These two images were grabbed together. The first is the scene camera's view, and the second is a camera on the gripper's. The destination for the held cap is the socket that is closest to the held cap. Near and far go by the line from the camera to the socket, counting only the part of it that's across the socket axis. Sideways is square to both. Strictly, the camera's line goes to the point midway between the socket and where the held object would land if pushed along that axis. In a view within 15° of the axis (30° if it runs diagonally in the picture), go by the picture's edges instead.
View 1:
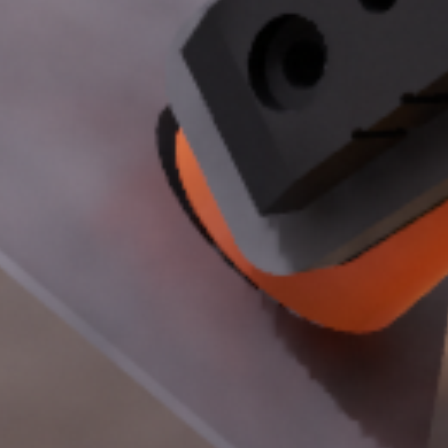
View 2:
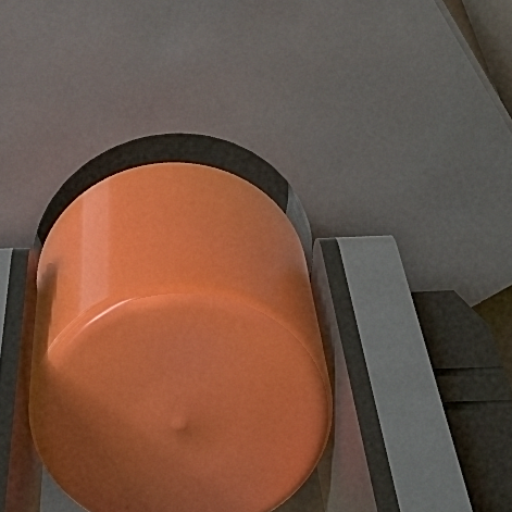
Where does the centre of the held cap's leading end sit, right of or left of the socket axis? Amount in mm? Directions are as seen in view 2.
0.5 mm left
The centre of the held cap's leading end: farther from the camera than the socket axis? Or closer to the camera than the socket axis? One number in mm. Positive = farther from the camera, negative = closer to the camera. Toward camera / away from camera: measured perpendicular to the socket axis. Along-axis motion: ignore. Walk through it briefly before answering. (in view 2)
View 2: leading end at (170, 284), socket at (171, 263)
View 1: leading end at (293, 214), socket at (275, 208)
Let g be the gap along the axis, d the offset away from view 2's camera, and s the offset to the right in view 2
s ≈ -0.5 mm
In view 2 it looks 2.1 mm out along the axis: 0.47 g + 0.88 d = 2.1
In view 1 it looks 0.8 mm out along the axis: 0.9 g - 0.09 d + 0.42 s = 0.8
Solving: g = 1.3 mm, d = 1.7 mm
Answer: 1.7
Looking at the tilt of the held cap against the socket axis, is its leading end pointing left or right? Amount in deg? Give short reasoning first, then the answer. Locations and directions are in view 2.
Leading end at (170, 284)
20 mm back along its center line: (177, 392)
If it were straight, that would be at (190, 391)
The difference has a component of 13.1 px left
At about 11.29 px/mm, that's 13.1 / 11.29 = 1.2 mm
Its tail end leans asin(1.2 / 20) = 3° that way, so its leading end points right
Answer: 3 deg right
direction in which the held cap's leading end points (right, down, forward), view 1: [-0.51, 0.53, 0.68]
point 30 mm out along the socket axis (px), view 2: (204, 430)
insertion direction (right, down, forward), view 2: [0.01, -0.47, 0.88]
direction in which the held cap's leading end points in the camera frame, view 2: [0.07, -0.48, 0.88]
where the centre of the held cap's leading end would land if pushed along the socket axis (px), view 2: (169, 278)
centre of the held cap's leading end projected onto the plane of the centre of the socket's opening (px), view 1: (284, 223)
